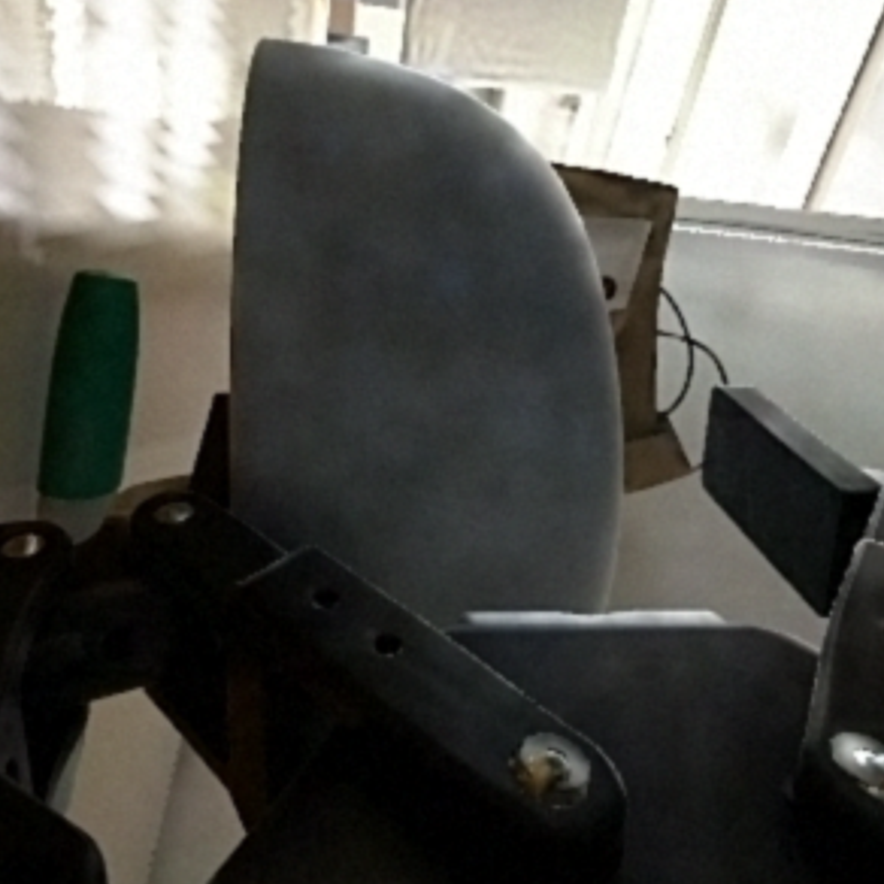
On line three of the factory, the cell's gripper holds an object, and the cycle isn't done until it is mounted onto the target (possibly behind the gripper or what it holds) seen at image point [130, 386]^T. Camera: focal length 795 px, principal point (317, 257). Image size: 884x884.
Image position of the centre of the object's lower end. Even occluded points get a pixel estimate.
(270, 406)

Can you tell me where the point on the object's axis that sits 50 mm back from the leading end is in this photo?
(473, 405)

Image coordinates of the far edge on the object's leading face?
(287, 409)

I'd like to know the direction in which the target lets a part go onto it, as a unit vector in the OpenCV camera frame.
[-0.99, -0.12, 0.05]

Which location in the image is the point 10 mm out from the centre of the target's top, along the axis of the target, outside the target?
(170, 392)

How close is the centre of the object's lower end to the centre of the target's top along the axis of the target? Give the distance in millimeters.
35 mm

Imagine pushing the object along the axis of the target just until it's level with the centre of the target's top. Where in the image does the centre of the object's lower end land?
(132, 388)

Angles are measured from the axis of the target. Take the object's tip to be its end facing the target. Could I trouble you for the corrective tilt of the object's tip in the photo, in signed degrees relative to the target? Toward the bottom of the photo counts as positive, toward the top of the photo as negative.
-7.7°

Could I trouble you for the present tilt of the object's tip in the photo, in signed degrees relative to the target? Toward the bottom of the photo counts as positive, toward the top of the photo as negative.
+7.7°

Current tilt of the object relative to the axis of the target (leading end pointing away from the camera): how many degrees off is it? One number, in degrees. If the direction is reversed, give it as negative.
-0.7

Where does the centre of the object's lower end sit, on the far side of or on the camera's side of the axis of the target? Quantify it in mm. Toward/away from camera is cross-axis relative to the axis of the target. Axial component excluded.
Hard to tell from this view: somewhere between 2 mm to the camera's side and 11 mm to the far side. I'd look again from closer, or from another side.
